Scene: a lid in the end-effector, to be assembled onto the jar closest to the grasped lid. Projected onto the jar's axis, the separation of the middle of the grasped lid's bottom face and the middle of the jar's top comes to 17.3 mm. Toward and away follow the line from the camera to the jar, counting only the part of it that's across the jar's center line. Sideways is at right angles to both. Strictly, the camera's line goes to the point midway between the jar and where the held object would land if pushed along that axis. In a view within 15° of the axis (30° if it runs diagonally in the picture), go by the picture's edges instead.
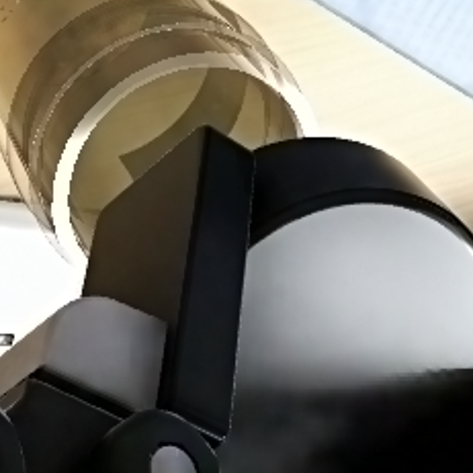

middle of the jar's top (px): [193, 183]
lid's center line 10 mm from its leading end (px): [323, 334]
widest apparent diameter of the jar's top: 286 px
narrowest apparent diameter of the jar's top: 237 px
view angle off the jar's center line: 32 degrees
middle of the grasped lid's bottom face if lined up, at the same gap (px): [238, 246]
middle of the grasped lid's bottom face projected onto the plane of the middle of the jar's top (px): [247, 229]
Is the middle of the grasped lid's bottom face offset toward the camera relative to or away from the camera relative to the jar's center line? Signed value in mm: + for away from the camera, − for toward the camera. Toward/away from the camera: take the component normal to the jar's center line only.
10.9
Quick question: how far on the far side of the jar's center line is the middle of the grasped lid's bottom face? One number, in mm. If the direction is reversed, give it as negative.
10.9
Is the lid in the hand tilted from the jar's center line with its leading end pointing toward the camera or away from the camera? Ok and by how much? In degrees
4 degrees away
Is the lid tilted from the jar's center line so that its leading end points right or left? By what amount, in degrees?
1 degree right
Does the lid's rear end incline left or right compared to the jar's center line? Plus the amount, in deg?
1 degree left
